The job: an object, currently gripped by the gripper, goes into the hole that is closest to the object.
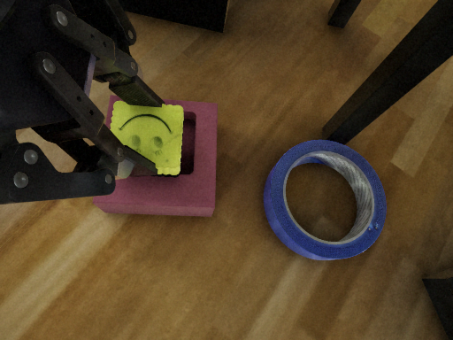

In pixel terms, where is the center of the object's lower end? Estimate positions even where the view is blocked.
[149, 145]
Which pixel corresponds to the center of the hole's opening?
[159, 140]
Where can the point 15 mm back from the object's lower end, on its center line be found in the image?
[146, 137]
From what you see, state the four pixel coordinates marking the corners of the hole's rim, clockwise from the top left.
[128, 106], [196, 112], [193, 175], [119, 171]
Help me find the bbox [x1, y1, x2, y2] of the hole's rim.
[119, 106, 196, 175]
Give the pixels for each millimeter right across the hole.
1.3
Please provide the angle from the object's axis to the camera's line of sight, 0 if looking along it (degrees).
24
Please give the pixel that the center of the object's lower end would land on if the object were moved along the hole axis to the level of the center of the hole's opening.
[150, 147]
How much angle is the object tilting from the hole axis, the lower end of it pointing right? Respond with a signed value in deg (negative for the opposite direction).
0
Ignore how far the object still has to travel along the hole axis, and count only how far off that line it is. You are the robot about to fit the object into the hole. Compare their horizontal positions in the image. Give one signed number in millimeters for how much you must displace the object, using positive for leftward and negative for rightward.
-8.9 mm
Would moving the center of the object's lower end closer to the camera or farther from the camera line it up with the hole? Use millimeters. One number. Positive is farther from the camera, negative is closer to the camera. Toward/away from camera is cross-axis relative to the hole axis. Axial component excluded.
4.8
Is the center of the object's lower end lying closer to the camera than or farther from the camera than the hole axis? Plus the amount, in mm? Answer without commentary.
4.8 mm closer
